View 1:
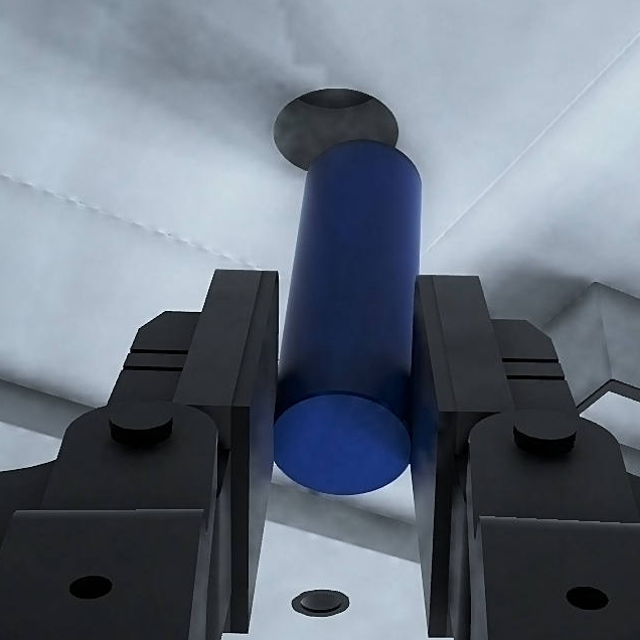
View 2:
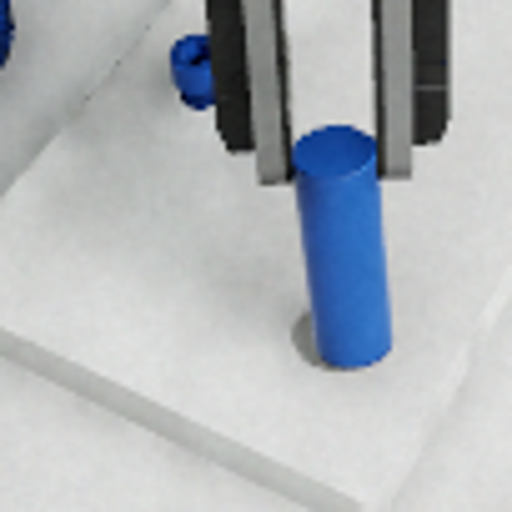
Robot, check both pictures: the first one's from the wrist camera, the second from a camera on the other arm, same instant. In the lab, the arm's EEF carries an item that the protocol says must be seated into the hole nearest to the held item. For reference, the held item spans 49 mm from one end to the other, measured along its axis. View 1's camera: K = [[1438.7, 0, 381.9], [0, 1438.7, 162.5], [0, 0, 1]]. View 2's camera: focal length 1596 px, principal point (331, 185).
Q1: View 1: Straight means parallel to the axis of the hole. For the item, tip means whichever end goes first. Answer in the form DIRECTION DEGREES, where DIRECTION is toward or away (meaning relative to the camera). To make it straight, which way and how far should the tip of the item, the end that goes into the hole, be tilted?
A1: toward 11.9

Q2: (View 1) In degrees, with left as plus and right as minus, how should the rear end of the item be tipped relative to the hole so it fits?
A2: -4.1°

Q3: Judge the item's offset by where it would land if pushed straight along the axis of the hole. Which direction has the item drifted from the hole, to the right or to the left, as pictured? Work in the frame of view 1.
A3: It has drifted to the right.

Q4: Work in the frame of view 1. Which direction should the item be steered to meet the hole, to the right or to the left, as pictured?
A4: It should be steered to the left.

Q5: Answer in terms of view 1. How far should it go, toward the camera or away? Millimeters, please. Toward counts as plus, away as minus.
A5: +5.2 mm

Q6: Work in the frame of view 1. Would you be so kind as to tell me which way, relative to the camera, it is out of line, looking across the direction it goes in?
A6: Away from the camera

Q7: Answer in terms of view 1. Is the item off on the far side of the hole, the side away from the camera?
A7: Yes
